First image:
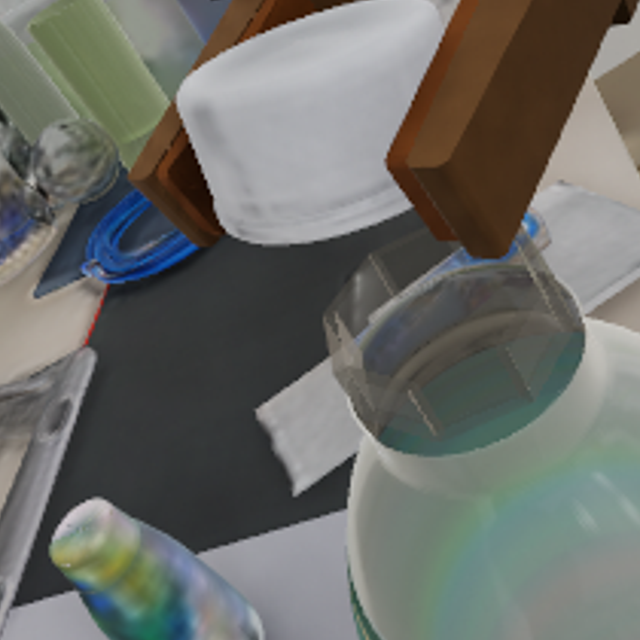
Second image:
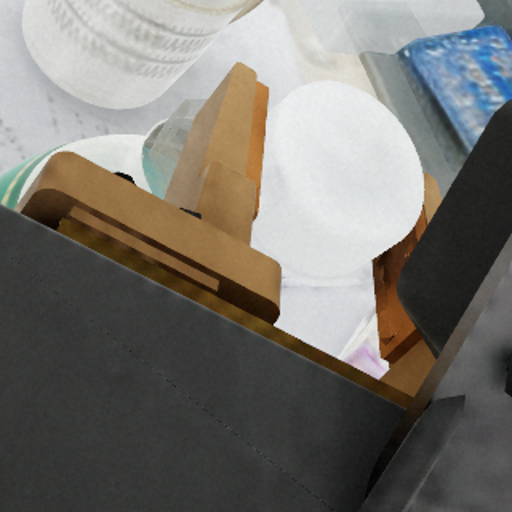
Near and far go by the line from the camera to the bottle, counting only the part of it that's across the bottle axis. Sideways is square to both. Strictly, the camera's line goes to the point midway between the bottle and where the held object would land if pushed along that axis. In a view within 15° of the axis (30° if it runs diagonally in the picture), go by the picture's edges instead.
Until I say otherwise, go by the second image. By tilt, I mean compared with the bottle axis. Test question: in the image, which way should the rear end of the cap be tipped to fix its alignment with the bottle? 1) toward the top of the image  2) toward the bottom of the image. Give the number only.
1

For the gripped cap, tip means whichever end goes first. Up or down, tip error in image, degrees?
Up 2.5°

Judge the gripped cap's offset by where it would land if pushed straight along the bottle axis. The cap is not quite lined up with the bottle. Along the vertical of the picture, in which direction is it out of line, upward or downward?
Downward

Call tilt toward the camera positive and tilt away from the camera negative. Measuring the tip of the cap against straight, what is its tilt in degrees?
-11.4°
